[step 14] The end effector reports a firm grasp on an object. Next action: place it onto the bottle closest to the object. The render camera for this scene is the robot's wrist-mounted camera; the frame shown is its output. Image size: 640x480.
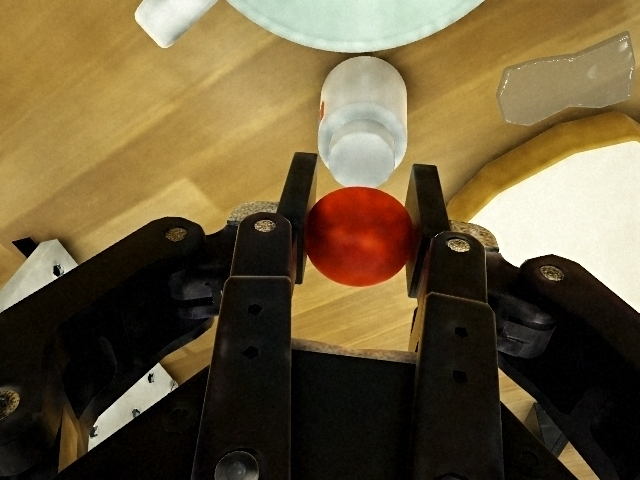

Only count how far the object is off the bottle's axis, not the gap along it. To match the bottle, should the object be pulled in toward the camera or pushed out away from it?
Pulled in
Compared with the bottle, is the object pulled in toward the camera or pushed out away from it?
Pushed out
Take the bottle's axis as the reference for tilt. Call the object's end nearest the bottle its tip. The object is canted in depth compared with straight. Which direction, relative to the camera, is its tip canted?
Away from the camera
